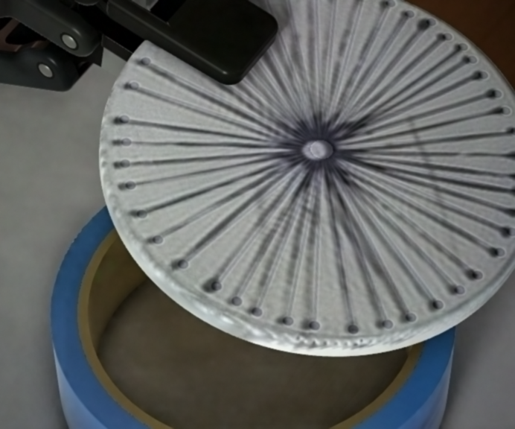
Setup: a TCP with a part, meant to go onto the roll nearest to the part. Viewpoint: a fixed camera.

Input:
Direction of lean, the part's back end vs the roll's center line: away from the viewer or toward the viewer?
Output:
toward
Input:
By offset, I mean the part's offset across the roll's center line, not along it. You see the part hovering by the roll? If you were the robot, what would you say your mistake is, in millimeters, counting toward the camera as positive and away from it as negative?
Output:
-24.3 mm
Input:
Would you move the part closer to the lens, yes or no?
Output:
Yes
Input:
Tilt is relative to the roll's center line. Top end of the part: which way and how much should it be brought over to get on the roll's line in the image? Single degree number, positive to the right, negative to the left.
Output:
-6°
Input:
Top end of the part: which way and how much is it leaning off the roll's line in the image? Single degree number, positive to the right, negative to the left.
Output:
6°
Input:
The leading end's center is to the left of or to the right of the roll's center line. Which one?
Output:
right
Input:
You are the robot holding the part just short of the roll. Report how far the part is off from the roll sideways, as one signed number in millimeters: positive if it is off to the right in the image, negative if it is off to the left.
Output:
+14.9 mm
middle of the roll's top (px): (251, 307)
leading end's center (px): (317, 168)
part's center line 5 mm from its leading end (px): (319, 156)
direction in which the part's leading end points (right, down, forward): [-0.05, 0.54, 0.84]
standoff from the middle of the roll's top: 22.8 mm
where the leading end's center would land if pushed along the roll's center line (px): (314, 228)
